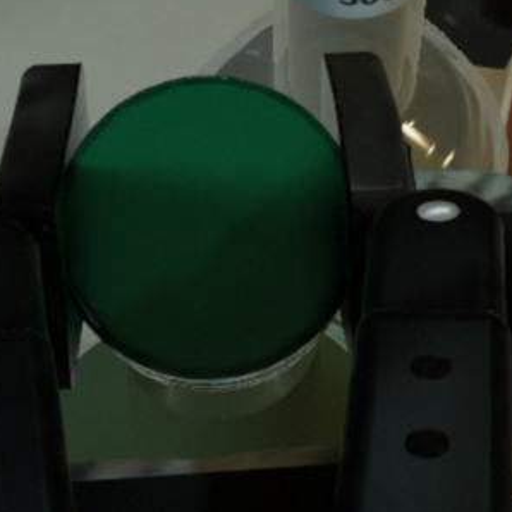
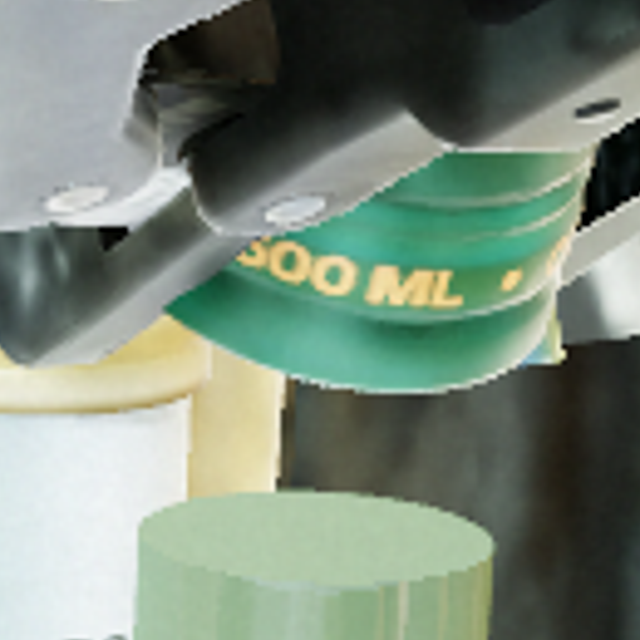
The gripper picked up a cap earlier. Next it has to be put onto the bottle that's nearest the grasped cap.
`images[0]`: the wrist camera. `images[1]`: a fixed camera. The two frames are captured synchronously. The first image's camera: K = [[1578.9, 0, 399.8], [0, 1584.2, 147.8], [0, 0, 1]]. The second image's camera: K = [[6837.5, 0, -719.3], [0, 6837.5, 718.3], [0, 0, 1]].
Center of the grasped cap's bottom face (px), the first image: x=213, y=255
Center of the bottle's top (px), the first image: x=219, y=323
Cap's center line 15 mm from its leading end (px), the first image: x=210, y=235
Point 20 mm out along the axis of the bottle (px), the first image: x=213, y=248
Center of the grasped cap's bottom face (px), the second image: x=327, y=282
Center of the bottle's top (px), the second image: x=314, y=536
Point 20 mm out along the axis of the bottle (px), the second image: x=329, y=263
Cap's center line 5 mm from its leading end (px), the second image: x=344, y=222
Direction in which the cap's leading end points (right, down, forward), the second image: [-0.14, 0.81, 0.57]
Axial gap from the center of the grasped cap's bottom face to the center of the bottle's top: 18.6 mm
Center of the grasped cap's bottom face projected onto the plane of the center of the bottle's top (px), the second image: x=314, y=536
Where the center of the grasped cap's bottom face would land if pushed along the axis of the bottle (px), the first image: x=219, y=324
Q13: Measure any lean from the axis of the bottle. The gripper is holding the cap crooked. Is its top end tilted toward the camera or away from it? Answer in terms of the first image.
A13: toward
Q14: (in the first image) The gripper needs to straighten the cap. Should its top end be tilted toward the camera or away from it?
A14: away
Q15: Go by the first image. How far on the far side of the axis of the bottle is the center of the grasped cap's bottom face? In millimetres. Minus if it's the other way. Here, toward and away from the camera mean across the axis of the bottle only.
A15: -0.1
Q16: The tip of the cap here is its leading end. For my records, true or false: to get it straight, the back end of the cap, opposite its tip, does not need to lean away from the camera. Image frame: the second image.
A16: False
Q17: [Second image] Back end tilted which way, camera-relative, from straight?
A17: Toward the camera.
